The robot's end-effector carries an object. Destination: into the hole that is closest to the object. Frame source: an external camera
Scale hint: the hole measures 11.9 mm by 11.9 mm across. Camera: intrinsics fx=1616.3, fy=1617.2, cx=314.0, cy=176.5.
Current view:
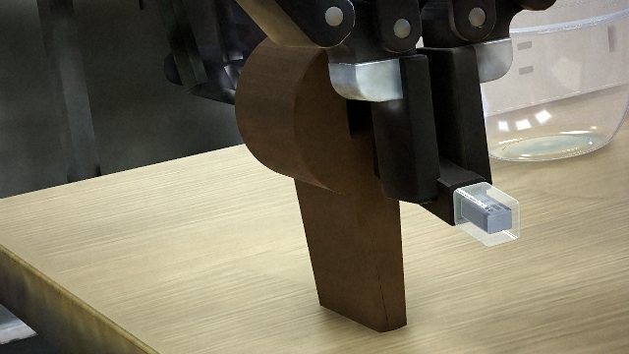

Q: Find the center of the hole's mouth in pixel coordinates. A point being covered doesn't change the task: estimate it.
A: [366, 114]

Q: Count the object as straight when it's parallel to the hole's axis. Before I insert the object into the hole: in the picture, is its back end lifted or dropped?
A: Dropped

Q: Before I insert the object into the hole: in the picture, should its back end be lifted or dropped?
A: Lifted

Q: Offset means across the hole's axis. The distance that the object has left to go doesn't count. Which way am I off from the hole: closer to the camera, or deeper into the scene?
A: Deeper into the scene.

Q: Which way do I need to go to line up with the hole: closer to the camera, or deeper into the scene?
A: Closer to the camera.

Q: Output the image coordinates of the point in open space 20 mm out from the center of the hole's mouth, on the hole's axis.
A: [402, 122]

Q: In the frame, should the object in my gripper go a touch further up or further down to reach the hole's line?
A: up

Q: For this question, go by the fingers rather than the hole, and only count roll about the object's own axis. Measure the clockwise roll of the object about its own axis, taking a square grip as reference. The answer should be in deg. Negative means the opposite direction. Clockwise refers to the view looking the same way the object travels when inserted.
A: -2

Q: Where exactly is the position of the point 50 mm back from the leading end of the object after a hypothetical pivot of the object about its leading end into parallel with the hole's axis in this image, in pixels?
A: [487, 178]

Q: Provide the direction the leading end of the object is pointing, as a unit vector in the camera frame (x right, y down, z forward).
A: [-0.42, -0.30, 0.86]

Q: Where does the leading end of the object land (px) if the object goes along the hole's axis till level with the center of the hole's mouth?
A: [380, 150]

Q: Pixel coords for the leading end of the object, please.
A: [389, 152]

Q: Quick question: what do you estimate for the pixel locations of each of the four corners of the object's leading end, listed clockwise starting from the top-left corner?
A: [370, 138], [405, 129], [407, 167], [372, 175]

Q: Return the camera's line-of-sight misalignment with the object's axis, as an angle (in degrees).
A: 33 degrees

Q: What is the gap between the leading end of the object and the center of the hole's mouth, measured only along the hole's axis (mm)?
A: 5.2 mm
